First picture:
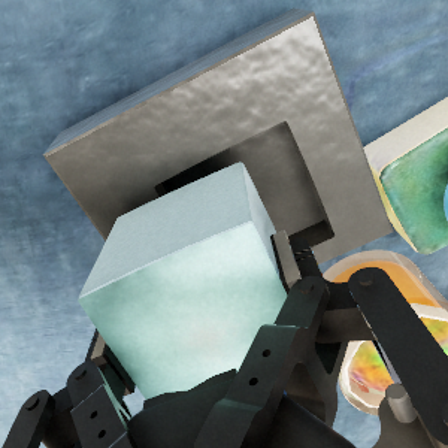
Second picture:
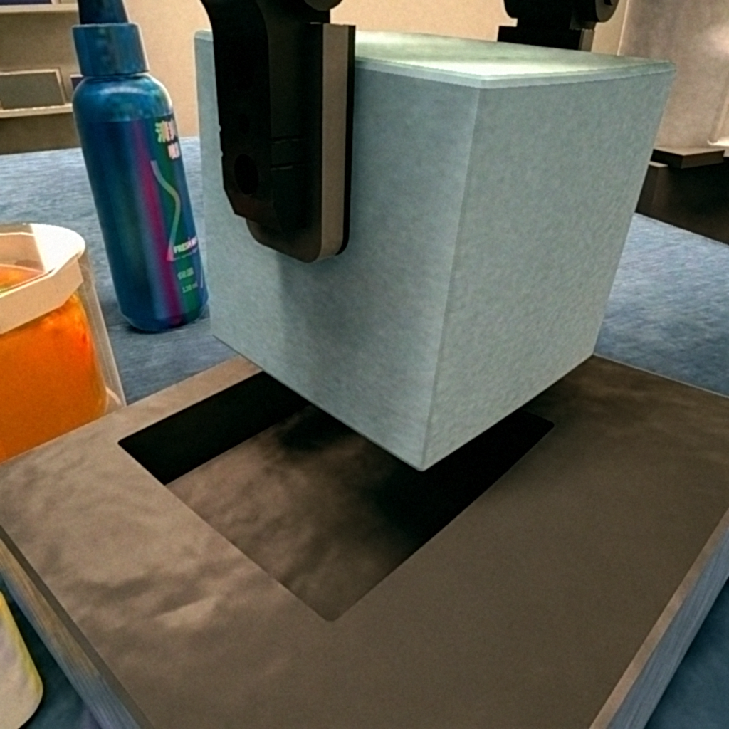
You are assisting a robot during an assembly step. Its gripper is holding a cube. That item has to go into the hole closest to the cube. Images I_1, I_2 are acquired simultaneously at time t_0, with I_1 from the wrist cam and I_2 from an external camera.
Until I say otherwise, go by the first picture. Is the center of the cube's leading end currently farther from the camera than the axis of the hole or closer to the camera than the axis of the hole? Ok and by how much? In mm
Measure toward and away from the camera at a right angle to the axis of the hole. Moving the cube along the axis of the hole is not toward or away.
6.9 mm farther
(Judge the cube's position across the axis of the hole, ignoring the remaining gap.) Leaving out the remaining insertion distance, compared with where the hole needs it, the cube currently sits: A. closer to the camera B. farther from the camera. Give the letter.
B
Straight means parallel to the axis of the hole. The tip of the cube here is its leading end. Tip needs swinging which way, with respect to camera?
Toward the camera.
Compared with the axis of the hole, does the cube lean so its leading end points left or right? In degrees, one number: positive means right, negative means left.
4
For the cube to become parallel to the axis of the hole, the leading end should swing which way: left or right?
Left
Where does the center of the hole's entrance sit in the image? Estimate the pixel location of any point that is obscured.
(248, 211)
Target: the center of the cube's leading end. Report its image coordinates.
(208, 245)
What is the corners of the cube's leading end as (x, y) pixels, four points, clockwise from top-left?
(116, 216), (241, 159), (296, 273), (179, 318)
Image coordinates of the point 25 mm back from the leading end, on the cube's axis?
(207, 271)
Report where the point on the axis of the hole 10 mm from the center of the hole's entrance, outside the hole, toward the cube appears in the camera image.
(251, 220)
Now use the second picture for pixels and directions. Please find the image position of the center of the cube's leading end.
(403, 347)
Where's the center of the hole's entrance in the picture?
(335, 434)
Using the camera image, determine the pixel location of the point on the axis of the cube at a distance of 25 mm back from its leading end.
(413, 256)
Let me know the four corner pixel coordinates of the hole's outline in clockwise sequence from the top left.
(111, 443), (337, 334), (560, 425), (331, 626)
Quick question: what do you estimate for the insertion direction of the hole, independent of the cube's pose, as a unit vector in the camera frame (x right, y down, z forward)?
[0.04, 0.87, 0.49]
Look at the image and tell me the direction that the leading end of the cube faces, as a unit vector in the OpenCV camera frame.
[-0.06, 0.86, 0.51]
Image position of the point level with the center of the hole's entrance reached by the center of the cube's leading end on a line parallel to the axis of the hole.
(403, 390)
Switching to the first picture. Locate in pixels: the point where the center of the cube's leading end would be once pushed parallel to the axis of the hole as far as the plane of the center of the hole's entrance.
(206, 232)
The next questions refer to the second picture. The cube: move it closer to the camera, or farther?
Closer
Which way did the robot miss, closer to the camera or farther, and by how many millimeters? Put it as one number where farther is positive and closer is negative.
+19.1 mm
